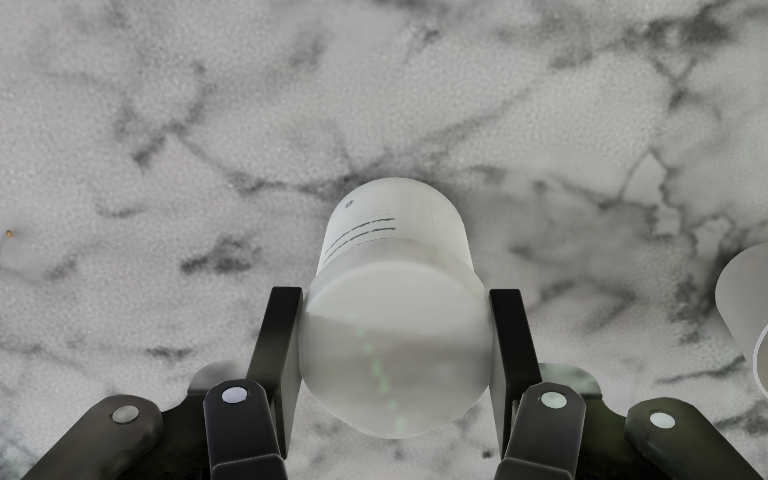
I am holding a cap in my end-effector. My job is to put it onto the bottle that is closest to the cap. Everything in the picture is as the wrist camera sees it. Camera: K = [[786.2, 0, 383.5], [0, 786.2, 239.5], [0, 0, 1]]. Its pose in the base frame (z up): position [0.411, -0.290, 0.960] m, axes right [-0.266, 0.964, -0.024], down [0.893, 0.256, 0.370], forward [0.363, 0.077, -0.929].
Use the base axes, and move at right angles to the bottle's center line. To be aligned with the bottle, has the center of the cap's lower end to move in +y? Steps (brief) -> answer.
Move right ≈ -0.5 mm, along [-0.25, 0.97, 0.00]
Move away from the camera ≈ 19.3 mm, along [0.97, 0.25, 0.00]
y: -0.5 × 0.97 + 19.3 × 0.25 = 4.3 mm
Answer: Yes
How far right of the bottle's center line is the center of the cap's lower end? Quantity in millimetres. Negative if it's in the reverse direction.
0.5
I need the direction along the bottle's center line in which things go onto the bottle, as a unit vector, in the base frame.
[0.00, 0.00, -1.00]
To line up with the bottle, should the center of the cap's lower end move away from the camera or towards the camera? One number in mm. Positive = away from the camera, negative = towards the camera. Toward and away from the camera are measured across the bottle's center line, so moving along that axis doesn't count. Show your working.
Leading end at (396, 324), bottle at (393, 374)
Gap along the axis ≈ 8.3 mm
Pushed straight on, it lands at (397, 309)
Its miss has a component of 65.5 px towards the camera
Scale that way ≈ 3.39 px/mm
Offset = 65.5 / 3.39 = 19.3 mm
Answer: 19.3
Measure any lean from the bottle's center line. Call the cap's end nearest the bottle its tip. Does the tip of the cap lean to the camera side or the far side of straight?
It leans to the camera side, by 2°.
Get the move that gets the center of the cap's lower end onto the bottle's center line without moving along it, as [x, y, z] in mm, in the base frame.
[18.8, 4.4, 0.0]
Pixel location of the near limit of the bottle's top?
(395, 305)
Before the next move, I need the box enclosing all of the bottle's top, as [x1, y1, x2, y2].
[317, 306, 470, 438]
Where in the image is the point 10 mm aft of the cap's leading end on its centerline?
(396, 345)
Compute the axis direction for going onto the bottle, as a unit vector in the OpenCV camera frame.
[0.02, -0.37, 0.93]
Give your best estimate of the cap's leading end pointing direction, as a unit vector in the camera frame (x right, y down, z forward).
[0.03, -0.39, 0.92]
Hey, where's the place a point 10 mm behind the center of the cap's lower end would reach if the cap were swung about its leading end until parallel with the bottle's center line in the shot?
(396, 344)
